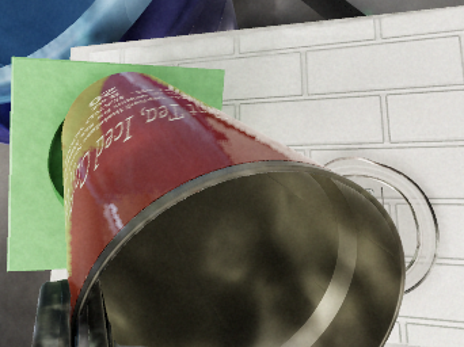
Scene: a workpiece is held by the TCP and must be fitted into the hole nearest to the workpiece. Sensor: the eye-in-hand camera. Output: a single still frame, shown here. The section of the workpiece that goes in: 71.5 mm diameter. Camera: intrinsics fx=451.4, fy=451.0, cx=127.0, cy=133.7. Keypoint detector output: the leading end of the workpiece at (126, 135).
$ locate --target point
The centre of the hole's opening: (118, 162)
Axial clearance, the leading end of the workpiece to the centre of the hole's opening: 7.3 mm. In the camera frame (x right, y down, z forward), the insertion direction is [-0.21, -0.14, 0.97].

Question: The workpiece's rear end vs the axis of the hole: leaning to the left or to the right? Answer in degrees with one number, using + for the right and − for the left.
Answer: 1
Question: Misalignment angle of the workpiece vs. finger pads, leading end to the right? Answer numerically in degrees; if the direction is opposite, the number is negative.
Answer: -5
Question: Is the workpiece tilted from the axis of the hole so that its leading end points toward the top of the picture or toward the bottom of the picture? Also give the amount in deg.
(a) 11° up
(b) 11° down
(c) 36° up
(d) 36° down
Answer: a
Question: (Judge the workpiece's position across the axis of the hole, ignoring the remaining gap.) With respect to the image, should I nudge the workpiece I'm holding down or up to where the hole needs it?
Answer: down
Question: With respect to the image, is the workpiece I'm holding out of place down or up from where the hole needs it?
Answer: up
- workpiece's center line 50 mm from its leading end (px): (151, 174)
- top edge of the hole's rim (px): (118, 93)
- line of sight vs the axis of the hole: 16°
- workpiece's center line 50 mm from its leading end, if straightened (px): (151, 151)
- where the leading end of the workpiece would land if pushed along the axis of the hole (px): (124, 133)
